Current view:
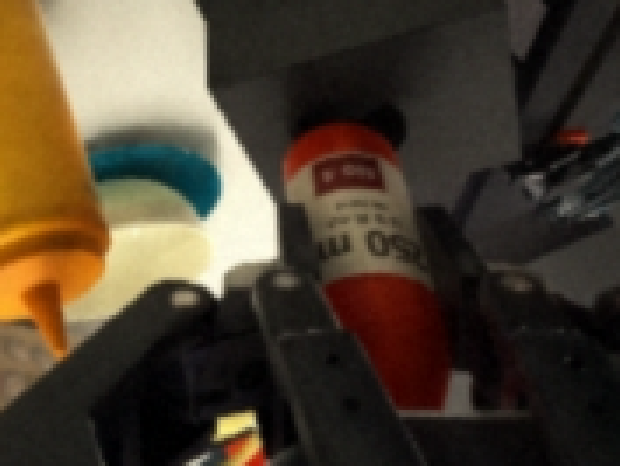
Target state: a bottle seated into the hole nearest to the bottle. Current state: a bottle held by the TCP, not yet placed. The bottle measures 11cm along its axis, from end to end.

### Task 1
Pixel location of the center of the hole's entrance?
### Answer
[347, 137]
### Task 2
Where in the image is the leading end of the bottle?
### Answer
[337, 161]
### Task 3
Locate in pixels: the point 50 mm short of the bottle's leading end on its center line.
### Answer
[367, 309]
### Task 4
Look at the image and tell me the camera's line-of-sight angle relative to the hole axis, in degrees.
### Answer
53°
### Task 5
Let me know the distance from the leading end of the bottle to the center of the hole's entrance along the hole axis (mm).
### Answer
8 mm
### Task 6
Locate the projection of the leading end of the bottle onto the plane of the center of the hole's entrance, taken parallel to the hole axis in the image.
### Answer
[333, 139]
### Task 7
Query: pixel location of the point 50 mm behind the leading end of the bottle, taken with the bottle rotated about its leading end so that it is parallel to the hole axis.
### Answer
[370, 332]
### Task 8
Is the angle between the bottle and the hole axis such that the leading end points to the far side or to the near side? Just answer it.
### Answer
far side
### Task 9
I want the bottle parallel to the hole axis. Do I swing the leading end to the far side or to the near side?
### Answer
near side
